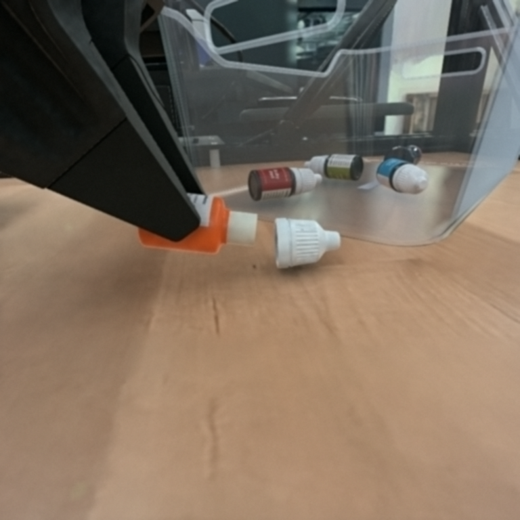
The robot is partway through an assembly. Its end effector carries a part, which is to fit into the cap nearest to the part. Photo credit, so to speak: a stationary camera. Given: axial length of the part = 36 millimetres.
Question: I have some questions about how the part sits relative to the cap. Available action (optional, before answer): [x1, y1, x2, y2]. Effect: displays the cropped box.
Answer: [180, 160, 310, 290]
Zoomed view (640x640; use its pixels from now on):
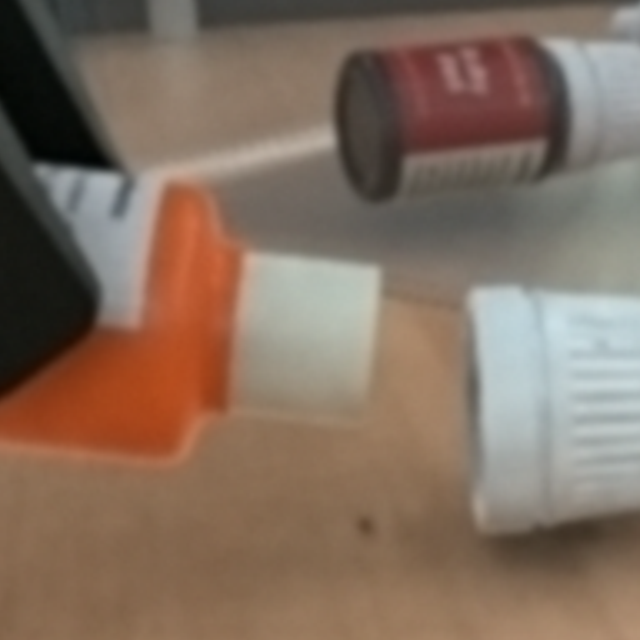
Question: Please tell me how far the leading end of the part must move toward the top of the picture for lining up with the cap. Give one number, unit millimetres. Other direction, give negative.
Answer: -4.7
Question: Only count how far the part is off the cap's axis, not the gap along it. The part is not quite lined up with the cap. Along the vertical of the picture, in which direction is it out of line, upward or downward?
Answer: Upward
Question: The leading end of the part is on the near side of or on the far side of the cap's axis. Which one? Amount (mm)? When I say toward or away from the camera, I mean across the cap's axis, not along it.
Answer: Unclear from this view: somewhere between 16.0 mm to the near side and 2.0 mm to the near side. A closer look or another angle would help.
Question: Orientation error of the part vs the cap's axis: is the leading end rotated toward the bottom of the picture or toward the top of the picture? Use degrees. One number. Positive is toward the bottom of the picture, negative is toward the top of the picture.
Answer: 9
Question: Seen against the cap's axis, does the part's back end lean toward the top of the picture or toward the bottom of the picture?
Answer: up
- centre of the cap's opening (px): (474, 411)
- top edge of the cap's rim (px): (469, 307)
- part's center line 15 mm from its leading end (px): (147, 321)
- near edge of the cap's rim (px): (481, 413)
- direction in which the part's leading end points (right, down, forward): [0.99, 0.11, 0.05]
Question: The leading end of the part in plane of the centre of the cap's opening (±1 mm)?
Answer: no
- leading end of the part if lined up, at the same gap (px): (373, 416)
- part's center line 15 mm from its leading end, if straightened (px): (147, 357)
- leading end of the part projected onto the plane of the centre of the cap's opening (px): (475, 342)
